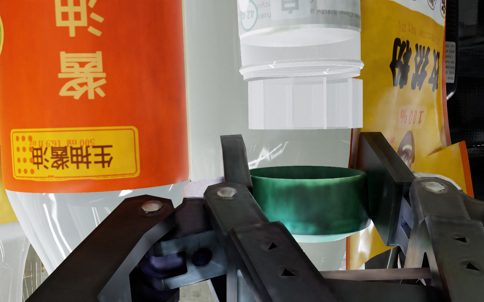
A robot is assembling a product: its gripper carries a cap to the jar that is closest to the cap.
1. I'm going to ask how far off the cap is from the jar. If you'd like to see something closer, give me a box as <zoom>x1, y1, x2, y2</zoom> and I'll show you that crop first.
<zoom>190, 62, 430, 302</zoom>
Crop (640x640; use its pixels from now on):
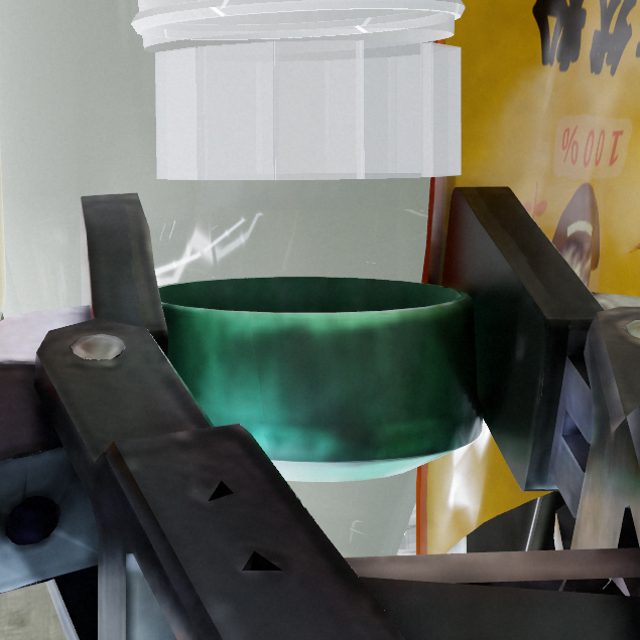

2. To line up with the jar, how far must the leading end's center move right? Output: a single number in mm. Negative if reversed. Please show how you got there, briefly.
Leading end at (301, 292), jar at (303, 177)
Gap along the axis ≈ 13.9 mm
Pushed straight on, it lands at (299, 177)
Its miss has a component of 4.2 px left
Scale that way ≈ 8.43 px/mm
Offset = 4.2 / 8.43 = 0.5 mm
Answer: 0.5

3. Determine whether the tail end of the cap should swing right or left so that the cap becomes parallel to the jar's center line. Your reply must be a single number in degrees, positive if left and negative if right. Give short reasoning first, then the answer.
Leading end at (301, 292)
10 mm back along its center line: (301, 374)
If it were straight, that would be at (302, 374)
The difference has a component of 1.2 px left
At about 8.31 px/mm, that's 1.2 / 8.31 = 0.1 mm
Its tail end leans asin(0.1 / 10) = 1° that way, so its leading end points right
Answer: -1

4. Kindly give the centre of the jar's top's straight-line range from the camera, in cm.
16.3 cm

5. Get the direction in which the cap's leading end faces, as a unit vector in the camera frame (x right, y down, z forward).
[-0.01, -1.00, -0.07]

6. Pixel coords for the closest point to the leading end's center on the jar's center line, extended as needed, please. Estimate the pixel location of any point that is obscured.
(305, 294)

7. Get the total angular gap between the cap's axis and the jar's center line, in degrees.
1°
